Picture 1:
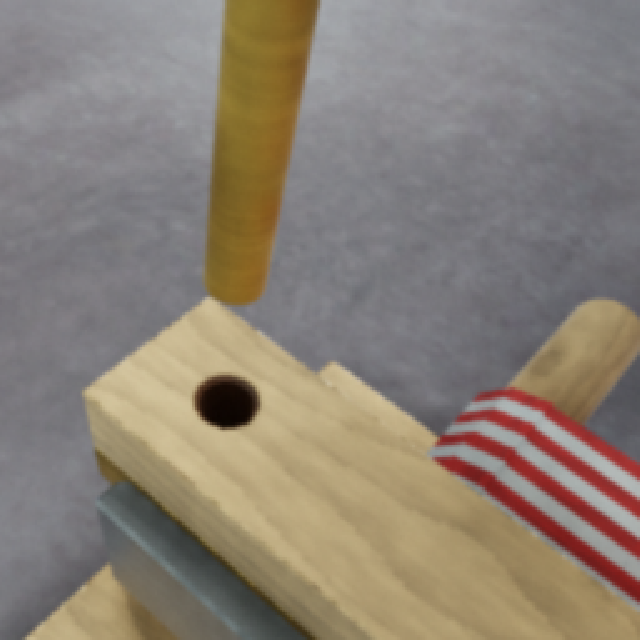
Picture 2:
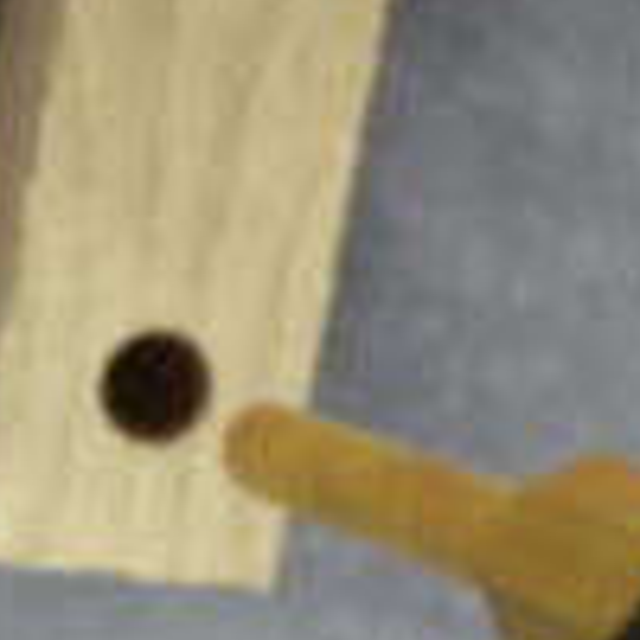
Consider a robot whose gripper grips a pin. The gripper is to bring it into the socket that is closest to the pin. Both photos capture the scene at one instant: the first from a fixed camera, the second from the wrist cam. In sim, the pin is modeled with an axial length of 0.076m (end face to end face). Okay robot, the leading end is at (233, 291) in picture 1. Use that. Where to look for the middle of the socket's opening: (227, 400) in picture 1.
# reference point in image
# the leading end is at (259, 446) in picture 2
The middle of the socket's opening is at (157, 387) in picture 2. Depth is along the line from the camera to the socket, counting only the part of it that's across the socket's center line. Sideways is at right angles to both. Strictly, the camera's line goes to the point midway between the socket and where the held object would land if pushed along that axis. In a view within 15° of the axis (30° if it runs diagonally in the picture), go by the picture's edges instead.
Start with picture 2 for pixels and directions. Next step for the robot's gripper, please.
Tilt the pin's tail end 3° toward the bottom of the picture, pivoting on its leading end. Then guide it straight in.

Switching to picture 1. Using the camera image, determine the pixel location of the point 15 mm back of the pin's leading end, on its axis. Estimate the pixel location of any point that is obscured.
(251, 161)

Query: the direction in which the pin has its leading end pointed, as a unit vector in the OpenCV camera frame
[-0.14, 0.48, 0.86]

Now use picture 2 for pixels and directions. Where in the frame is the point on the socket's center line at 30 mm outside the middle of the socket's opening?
(332, 483)

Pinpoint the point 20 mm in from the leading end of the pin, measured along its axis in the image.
(396, 499)

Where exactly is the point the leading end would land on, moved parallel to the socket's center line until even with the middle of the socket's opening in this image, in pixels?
(159, 391)

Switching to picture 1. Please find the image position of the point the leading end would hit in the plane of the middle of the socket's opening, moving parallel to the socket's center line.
(225, 400)
